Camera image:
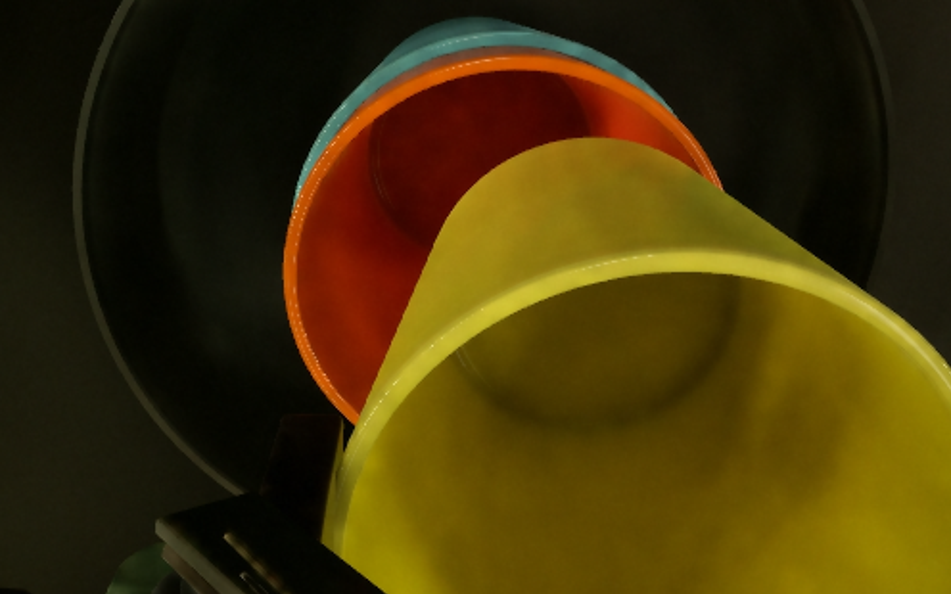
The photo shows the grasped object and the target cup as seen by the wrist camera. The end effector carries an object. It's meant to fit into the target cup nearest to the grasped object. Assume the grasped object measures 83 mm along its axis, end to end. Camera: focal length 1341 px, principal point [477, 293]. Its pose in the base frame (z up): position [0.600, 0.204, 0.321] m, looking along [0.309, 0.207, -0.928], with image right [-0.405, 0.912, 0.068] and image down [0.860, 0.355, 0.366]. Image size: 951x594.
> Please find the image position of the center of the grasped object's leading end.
[586, 289]
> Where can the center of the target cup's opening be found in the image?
[512, 281]
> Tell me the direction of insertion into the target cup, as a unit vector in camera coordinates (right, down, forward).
[-0.07, -0.37, 0.93]
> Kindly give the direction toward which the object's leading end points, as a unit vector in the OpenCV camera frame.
[-0.03, -0.39, 0.92]
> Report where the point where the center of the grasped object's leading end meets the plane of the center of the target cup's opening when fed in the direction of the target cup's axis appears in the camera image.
[584, 286]
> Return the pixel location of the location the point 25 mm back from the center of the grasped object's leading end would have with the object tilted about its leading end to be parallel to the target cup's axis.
[609, 348]
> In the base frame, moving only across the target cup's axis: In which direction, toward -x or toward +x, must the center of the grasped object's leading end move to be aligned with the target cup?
+x
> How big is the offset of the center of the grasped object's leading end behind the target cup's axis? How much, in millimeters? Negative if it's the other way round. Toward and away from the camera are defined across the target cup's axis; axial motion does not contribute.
+5
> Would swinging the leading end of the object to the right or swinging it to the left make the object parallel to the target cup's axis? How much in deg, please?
2° left
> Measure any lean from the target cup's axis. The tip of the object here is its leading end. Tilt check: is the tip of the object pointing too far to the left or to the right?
right
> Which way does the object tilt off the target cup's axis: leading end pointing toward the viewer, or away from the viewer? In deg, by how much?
1° toward
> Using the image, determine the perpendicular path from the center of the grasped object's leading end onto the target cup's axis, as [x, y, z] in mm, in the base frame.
[4.0, -12.0, 0.0]
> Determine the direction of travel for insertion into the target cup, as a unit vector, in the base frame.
[0.00, 0.00, -1.00]
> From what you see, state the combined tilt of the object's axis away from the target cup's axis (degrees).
3
